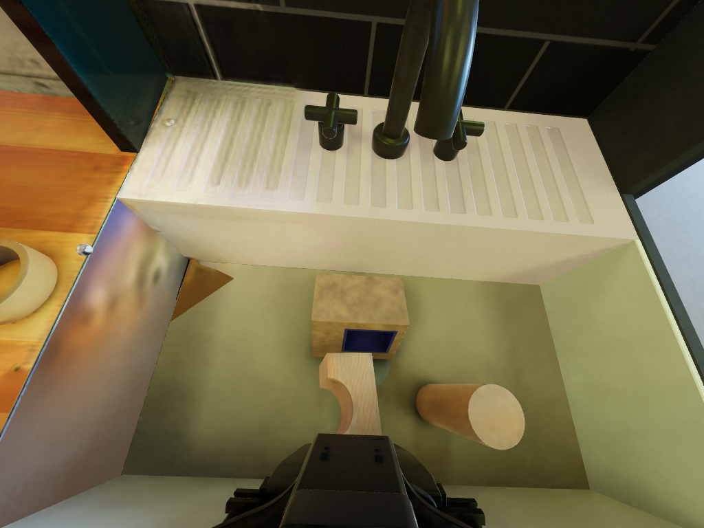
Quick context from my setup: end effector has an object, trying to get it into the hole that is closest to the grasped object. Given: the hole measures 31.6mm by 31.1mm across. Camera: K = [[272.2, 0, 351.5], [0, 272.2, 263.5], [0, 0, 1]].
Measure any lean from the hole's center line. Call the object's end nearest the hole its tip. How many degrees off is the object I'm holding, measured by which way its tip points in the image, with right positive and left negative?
-5°
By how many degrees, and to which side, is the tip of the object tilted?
5° to the left
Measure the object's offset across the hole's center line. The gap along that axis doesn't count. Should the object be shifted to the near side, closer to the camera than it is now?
No
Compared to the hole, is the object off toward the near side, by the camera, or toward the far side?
Toward the near side, 4.9 mm.
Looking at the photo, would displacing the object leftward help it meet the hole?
No
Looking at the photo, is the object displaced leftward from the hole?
Yes
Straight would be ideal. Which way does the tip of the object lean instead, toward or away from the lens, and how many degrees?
Toward the lens, 8°
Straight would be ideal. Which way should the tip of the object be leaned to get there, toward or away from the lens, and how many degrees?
Away from the lens, 8°
